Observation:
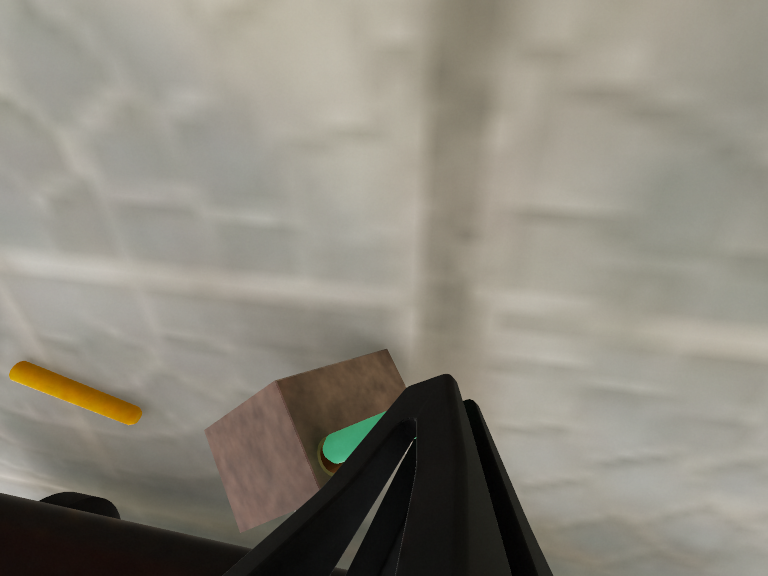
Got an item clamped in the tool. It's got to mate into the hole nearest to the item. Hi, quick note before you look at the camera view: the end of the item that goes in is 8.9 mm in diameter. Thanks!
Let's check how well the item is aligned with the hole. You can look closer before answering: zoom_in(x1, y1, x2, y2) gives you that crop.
zoom_in(280, 400, 380, 500)
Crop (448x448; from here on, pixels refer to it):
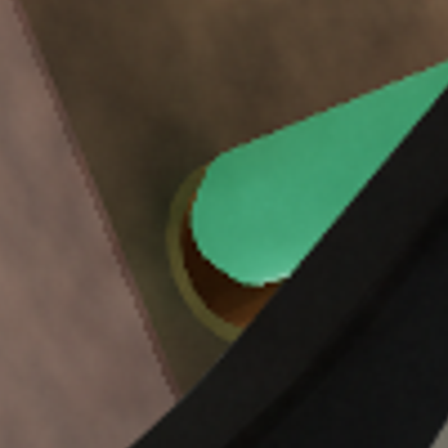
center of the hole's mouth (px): x=239, y=250
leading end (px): x=220, y=226
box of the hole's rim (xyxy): [180, 176, 296, 328]
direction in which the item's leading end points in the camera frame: [-0.76, 0.43, 0.48]
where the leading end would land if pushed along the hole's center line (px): x=209, y=231
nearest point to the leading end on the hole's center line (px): x=250, y=245
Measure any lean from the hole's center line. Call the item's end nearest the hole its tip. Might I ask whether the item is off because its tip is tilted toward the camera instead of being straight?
Yes
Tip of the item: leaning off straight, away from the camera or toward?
Toward
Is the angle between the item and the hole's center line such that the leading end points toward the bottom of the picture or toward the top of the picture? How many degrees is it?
5° up
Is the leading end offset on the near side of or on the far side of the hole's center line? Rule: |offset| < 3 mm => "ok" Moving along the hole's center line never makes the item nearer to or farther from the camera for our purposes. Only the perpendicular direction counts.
ok
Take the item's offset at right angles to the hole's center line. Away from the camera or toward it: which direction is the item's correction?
Away from the camera.
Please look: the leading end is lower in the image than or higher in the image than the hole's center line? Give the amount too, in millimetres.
2.0 mm higher
